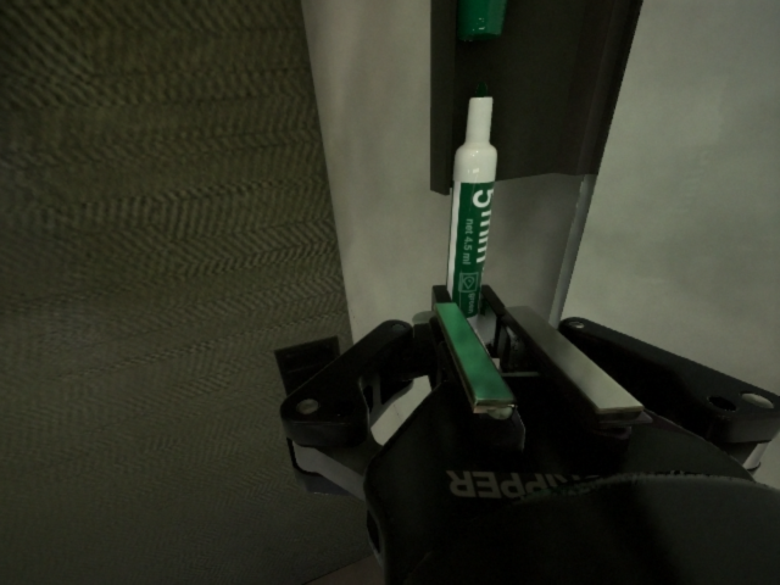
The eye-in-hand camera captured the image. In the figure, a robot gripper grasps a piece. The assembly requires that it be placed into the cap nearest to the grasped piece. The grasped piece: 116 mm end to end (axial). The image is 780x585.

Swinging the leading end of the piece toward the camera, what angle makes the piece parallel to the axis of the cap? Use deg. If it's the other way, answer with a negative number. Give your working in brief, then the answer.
If it were straight, the piece would be seen about 87° from end-on
It's seen about 86° from end-on
Its back end leans 87 - 86 = 1° toward the camera, so its leading end points away from the camera
Answer: 1

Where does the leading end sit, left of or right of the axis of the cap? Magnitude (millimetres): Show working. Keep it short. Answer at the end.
Leading end at (482, 82), cap at (479, 37)
Gap along the axis ≈ 13.9 mm
Pushed straight in, it lands at (487, 35)
Its miss has a component of 8.3 px right
Scale that way ≈ 2.89 px/mm
Offset = 8.3 / 2.89 = 2.9 mm
Answer: 2.9 mm right

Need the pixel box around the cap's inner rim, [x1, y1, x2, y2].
[460, 33, 498, 40]

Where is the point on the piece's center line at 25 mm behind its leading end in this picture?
(475, 154)

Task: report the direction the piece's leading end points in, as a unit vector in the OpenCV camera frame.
[-0.03, -0.88, -0.48]
